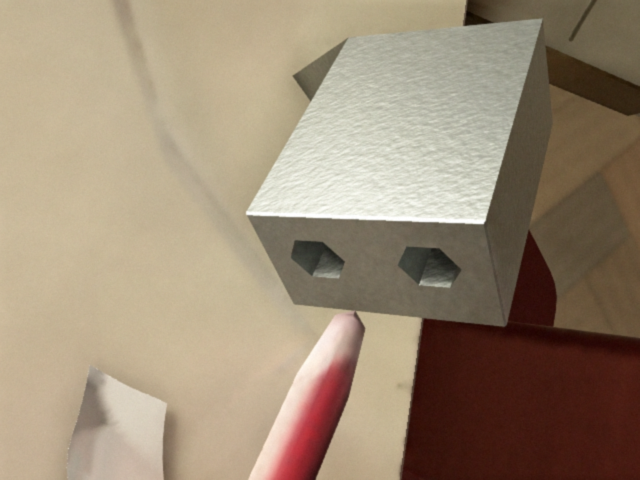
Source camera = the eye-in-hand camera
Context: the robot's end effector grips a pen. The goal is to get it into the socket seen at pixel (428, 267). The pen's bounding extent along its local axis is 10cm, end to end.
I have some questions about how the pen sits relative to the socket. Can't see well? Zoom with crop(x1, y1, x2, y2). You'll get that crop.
crop(200, 180, 500, 480)
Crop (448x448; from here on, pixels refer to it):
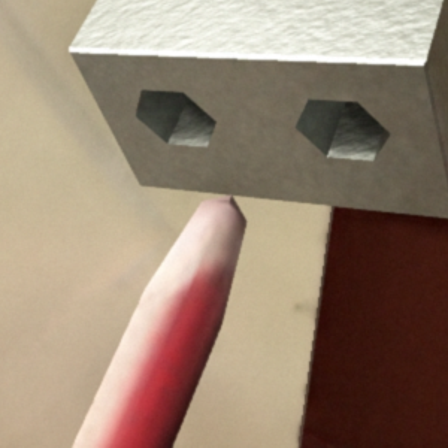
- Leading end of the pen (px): (231, 194)
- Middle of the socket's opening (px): (341, 130)
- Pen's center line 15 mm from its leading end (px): (179, 315)
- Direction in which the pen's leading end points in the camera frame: [0.38, -0.75, 0.54]
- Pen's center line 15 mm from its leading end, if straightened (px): (184, 313)
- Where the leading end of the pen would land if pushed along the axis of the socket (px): (260, 122)

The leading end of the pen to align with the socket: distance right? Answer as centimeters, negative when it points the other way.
0.88

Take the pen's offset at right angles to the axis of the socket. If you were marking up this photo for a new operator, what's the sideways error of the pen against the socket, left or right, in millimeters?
Left, 8.8 mm

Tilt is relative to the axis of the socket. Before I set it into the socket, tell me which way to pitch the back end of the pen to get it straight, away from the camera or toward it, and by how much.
Toward the camera by 3°

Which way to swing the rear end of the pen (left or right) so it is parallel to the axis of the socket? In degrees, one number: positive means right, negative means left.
1

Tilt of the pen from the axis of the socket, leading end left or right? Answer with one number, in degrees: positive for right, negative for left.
1

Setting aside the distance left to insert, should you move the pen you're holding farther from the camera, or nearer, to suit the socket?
Nearer
